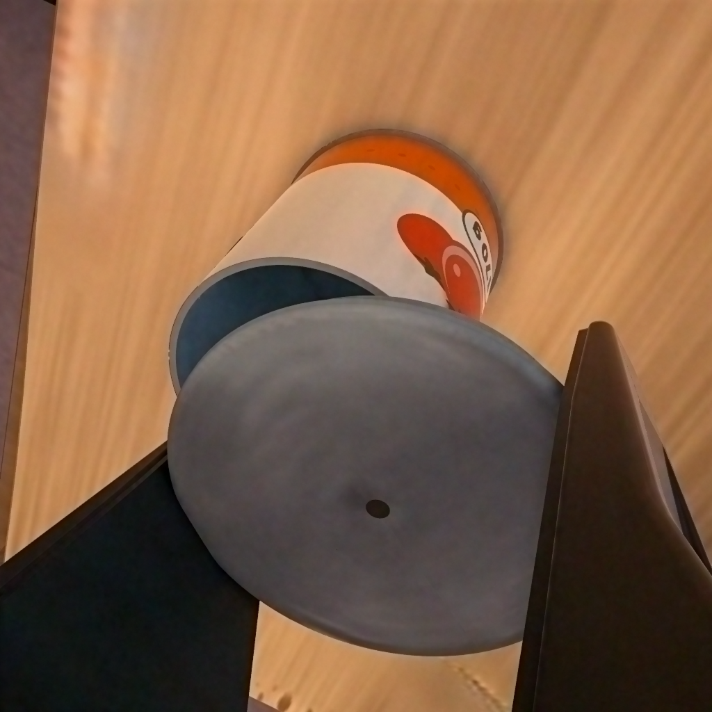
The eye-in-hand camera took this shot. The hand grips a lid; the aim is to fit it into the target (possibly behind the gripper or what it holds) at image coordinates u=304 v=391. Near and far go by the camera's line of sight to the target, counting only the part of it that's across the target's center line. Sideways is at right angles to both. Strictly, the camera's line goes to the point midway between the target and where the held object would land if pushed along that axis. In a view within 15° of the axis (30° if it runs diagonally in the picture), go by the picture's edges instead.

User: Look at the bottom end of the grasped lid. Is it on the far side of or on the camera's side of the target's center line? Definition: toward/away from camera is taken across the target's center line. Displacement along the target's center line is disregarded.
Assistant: camera's side
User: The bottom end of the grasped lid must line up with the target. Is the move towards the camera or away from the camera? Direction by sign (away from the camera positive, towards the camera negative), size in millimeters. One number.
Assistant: 20.4
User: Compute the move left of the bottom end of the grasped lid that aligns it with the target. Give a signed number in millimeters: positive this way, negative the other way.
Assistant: 13.9
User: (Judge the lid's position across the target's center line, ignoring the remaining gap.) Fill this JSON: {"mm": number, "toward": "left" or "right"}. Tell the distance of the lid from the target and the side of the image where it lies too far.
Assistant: {"mm": 13.9, "toward": "right"}
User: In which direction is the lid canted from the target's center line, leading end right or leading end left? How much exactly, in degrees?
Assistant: left, 2 degrees
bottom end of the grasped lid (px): [392, 462]
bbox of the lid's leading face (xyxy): [212, 293, 591, 595]
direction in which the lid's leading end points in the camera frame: [0.24, -0.54, 0.81]
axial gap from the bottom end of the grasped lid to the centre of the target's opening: 29.2 mm
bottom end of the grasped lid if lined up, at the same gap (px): [228, 523]
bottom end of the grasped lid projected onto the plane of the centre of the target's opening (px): [442, 328]
